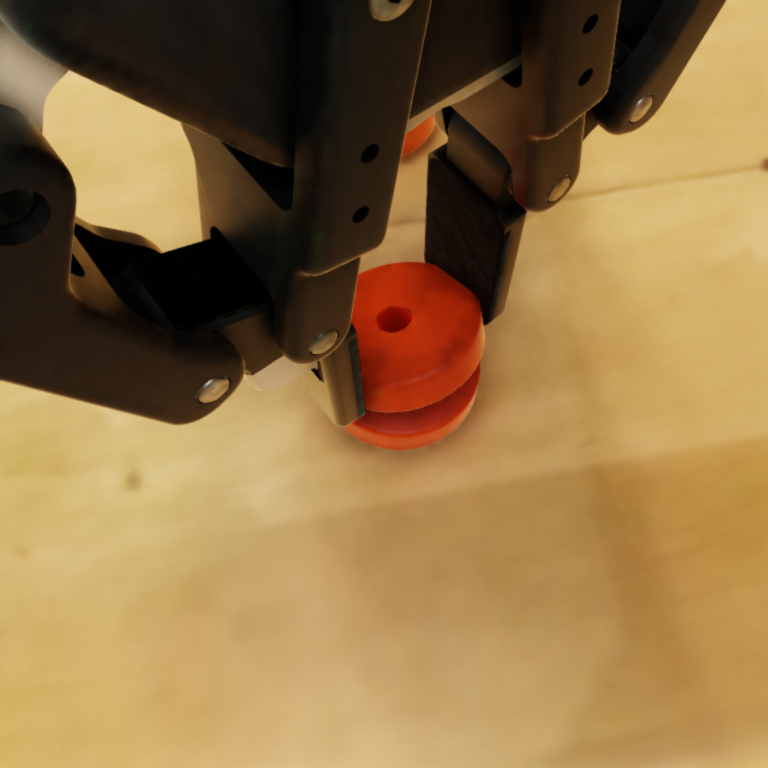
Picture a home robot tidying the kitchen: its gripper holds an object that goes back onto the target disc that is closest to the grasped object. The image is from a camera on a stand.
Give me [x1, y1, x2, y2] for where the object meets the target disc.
[260, 210, 580, 530]
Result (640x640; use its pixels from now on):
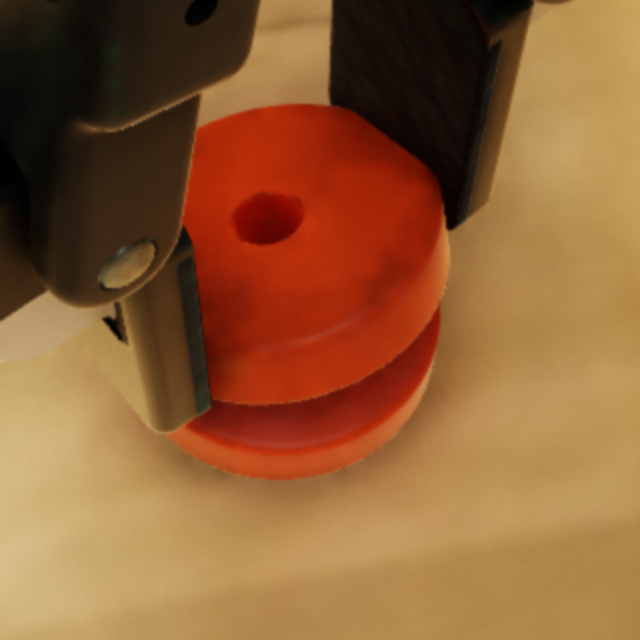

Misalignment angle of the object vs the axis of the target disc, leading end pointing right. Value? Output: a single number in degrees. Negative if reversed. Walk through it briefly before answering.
Leading end at (283, 275)
10 mm back along its center line: (266, 212)
If it were straight, that would be at (284, 228)
The difference has a component of 18.6 px left
At about 9.48 px/mm, that's 18.6 / 9.48 = 2.0 mm
Its back end leans asin(2.0 / 10) = 12° that way, so its leading end points right
=> 12

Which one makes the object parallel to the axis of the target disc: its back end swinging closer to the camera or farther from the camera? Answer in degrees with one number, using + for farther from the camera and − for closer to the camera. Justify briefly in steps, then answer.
If it were straight, the object would be seen about 29° from end-on
It's seen about 43° from end-on
Its back end leans 43 - 29 = 14° farther from the camera, so its leading end points closer to the camera
=> -14

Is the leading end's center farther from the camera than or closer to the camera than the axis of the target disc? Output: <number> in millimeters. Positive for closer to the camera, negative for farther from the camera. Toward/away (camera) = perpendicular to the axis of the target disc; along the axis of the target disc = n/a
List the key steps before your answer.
Leading end at (283, 275), target disc at (280, 302)
Gap along the axis ≈ 6.4 mm
Pushed straight on, it lands at (282, 302)
Its miss has a component of 0.6 px farther from the camera
Scale that way ≈ 7.69 px/mm
Offset = 0.6 / 7.69 = 0.1 mm
=> -0.1

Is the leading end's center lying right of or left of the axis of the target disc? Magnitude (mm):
right, 0.3 mm

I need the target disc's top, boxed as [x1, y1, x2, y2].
[118, 166, 443, 452]

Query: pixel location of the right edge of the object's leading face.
(450, 256)

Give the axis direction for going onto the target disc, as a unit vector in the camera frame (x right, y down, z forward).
[0.01, 0.44, 0.90]

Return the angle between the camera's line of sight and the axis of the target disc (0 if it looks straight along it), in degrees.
28°

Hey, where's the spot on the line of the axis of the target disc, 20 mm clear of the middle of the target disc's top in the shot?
(282, 211)
